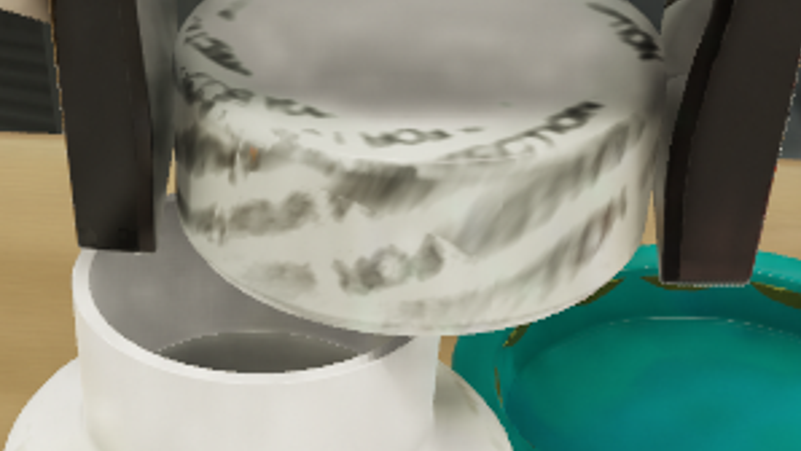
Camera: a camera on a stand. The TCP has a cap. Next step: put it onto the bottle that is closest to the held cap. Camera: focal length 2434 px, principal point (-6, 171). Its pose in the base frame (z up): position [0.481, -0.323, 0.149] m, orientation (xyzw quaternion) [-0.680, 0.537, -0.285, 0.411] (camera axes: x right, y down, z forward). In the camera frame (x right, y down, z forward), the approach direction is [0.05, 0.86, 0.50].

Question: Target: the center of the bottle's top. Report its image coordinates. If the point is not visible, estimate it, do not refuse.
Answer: (257, 274)
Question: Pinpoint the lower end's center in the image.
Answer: (405, 217)
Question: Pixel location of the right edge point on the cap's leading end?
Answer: (639, 224)
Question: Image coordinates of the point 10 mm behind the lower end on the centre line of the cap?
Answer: (410, 113)
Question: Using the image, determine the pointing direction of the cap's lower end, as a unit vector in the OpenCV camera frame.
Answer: [0.04, 0.86, 0.50]
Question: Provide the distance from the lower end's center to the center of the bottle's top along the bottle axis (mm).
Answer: 2.6
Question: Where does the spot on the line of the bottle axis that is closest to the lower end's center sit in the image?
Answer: (257, 248)
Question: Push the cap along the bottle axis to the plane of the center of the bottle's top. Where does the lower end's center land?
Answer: (404, 243)
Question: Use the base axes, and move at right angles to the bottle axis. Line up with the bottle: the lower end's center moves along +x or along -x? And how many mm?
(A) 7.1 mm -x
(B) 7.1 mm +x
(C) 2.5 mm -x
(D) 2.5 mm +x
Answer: A
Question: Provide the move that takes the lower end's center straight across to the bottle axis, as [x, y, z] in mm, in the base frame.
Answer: [-7.1, 11.4, 0.0]
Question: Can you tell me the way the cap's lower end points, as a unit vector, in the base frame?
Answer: [0.00, 0.01, -1.00]
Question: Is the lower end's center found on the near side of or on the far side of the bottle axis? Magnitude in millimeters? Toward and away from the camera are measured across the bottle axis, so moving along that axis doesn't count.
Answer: 5.5 mm to the far side
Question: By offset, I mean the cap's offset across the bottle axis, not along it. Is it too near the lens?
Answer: No
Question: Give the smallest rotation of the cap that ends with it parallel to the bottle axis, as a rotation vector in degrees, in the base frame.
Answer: [-1, 0, 0]
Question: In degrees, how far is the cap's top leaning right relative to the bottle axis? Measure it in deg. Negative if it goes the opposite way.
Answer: 1
